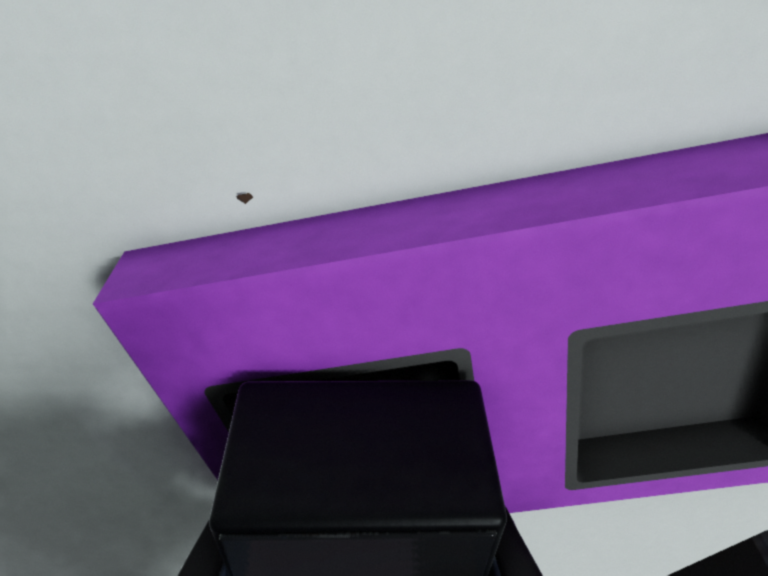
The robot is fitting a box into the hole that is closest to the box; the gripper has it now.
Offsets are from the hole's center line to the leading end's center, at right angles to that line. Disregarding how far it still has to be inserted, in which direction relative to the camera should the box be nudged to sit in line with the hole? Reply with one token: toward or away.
away
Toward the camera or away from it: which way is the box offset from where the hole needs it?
Toward
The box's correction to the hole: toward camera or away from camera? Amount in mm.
Away from camera, 4.1 mm.
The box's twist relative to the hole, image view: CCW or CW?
CW
